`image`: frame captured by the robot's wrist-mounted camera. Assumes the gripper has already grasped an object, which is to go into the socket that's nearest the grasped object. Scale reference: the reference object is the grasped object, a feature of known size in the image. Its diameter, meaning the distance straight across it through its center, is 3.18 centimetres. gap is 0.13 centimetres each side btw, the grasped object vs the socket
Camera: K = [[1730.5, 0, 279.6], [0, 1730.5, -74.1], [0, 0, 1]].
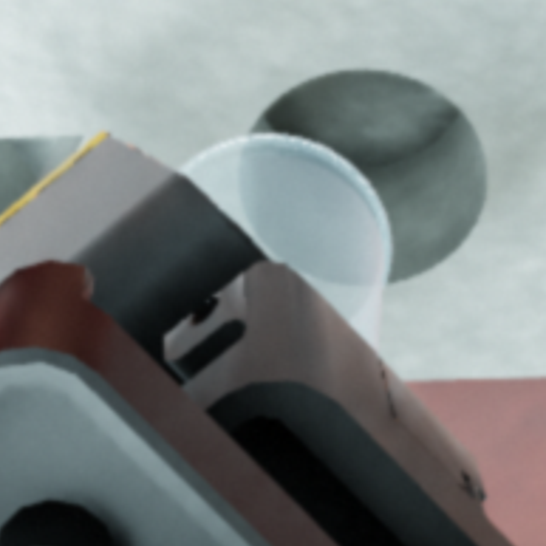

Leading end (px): (268, 247)
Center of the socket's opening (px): (362, 180)
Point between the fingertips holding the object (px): (260, 392)
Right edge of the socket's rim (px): (487, 184)
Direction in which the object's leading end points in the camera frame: [0.03, -0.24, 0.97]
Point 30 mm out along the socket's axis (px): (364, 307)
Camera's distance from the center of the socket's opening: 24.2 cm
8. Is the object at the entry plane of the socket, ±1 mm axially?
No
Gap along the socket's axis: 16 mm
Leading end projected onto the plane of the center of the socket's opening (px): (273, 184)
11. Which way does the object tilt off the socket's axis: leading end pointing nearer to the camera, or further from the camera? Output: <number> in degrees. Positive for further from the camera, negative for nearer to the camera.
+8
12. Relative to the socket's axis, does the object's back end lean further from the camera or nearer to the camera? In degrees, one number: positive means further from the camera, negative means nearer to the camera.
-8
